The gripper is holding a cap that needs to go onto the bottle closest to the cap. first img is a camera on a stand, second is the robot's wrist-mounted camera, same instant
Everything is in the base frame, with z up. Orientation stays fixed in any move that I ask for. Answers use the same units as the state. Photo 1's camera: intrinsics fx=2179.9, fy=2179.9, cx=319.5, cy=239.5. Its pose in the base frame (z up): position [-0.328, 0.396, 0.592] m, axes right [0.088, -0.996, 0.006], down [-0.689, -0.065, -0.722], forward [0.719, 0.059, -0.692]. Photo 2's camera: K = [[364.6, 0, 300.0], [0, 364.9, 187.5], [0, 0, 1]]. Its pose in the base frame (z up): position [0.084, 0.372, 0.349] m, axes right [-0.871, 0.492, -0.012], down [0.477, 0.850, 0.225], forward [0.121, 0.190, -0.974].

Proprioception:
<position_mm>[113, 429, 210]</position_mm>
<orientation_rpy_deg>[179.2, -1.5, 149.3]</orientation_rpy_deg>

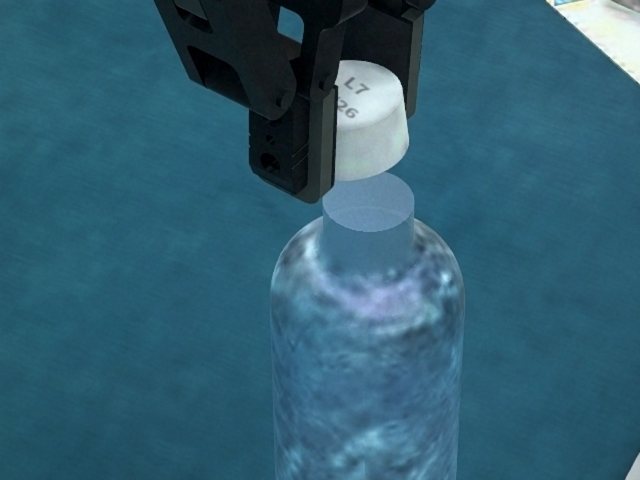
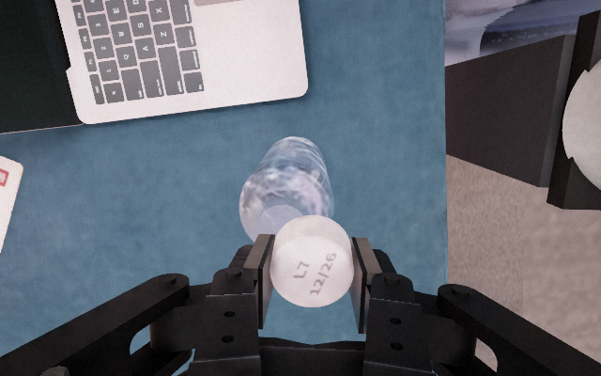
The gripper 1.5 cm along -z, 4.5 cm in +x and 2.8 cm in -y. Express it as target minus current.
[45, -28, -15]

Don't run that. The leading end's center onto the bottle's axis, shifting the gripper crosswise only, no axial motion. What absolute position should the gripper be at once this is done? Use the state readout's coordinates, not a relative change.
[127, 424, 210]
